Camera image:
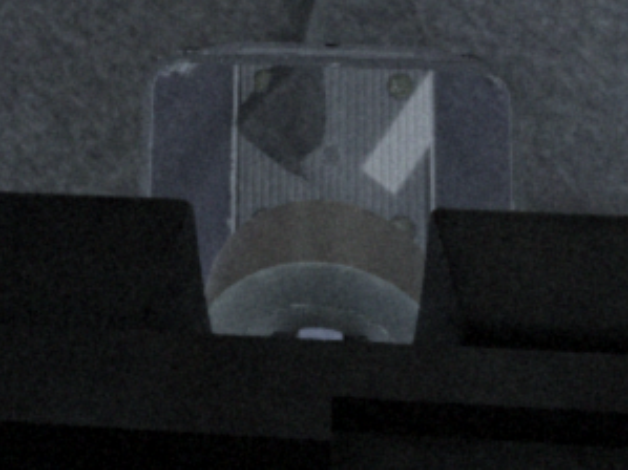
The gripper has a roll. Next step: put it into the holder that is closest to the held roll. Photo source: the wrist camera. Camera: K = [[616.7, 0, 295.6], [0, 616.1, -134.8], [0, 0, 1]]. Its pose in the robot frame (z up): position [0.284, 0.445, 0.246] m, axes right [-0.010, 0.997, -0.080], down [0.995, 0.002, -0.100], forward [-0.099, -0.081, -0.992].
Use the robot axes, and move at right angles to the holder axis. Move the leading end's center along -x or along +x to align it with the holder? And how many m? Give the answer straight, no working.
-x, 0.0004 m

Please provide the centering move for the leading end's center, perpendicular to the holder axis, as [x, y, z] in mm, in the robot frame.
[-0.4, -0.1, 0.0]

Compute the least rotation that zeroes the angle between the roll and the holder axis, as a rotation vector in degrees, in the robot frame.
[0, -14, 0]

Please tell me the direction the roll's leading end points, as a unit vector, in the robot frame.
[-0.24, 0.00, -0.97]

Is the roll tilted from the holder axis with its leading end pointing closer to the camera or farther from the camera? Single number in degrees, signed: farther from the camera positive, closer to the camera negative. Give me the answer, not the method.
-14

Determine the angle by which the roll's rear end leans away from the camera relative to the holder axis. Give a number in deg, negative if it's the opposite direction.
14

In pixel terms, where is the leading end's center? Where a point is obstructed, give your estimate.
(323, 307)

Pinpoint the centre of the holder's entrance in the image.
(326, 256)

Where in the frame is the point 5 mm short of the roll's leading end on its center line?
(322, 326)

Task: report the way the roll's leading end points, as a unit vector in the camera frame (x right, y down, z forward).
[0.08, -0.14, 0.99]

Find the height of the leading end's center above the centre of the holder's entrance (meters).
0.0208 m

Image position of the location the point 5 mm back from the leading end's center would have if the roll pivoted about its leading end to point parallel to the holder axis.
(322, 321)

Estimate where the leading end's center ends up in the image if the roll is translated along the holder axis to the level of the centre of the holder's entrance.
(326, 258)

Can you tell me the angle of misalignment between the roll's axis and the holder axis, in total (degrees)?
14 degrees
